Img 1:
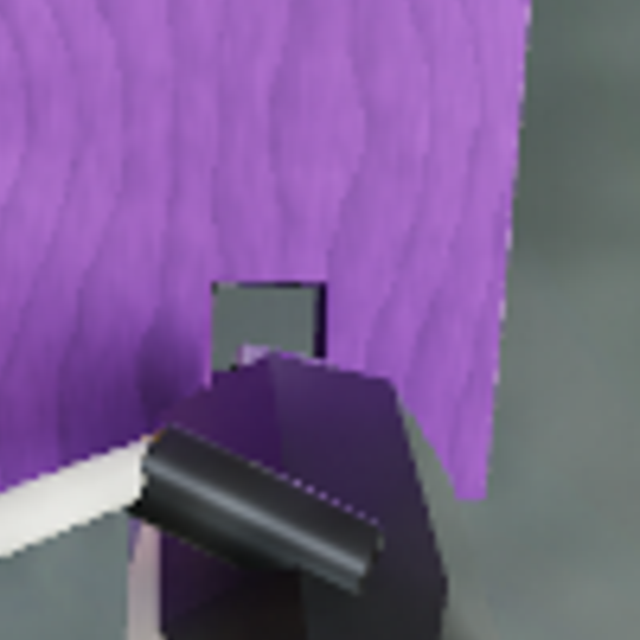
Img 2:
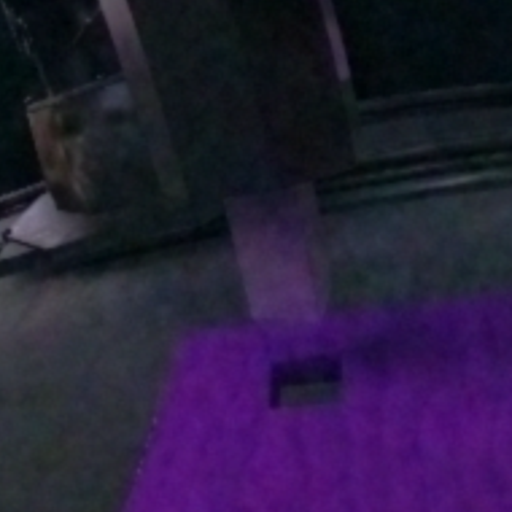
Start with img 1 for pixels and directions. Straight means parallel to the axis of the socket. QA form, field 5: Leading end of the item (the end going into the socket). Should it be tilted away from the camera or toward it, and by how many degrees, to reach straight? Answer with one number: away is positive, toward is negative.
3.7°
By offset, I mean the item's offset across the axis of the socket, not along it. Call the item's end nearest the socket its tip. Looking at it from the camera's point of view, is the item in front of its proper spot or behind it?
behind
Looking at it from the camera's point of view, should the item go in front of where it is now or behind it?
front
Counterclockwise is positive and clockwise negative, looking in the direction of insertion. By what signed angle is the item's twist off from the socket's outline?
-12.2°
